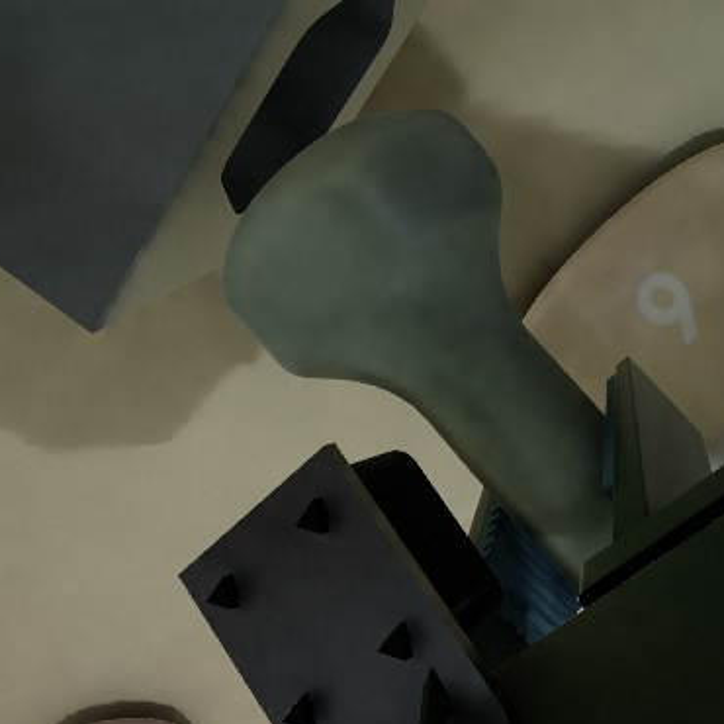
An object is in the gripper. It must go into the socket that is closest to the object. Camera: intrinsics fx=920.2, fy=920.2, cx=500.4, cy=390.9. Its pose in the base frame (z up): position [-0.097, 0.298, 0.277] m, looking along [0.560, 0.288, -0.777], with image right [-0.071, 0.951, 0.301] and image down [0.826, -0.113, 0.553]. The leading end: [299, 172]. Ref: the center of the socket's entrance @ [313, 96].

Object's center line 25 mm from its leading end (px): [387, 273]
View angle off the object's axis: 76°
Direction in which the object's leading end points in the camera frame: [-0.66, -0.75, -0.07]
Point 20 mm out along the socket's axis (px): [392, 158]
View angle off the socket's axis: 76°
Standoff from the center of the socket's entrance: 10.2 mm
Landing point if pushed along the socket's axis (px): [255, 138]
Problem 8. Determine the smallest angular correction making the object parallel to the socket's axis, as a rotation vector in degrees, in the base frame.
[-7, -2, 9]
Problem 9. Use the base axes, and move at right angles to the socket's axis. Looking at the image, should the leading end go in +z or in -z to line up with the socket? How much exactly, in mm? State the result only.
-z, 16.2 mm
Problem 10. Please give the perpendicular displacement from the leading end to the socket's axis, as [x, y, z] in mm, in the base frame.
[-2.7, 13.2, -16.2]
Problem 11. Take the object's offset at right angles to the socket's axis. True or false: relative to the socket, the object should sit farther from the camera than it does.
True
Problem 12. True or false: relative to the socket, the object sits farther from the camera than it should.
False
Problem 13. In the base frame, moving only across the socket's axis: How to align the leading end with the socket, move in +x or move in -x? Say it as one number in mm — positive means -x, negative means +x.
+2.7
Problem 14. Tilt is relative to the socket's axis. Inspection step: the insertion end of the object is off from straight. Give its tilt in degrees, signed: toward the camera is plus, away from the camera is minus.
-2°
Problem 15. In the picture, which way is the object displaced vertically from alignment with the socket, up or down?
Down
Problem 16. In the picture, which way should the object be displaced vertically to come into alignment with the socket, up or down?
Up
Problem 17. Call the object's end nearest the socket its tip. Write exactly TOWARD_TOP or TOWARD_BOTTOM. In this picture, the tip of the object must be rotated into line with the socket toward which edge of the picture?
TOWARD_BOTTOM
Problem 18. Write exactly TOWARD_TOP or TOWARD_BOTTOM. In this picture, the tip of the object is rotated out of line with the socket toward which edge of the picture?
TOWARD_TOP
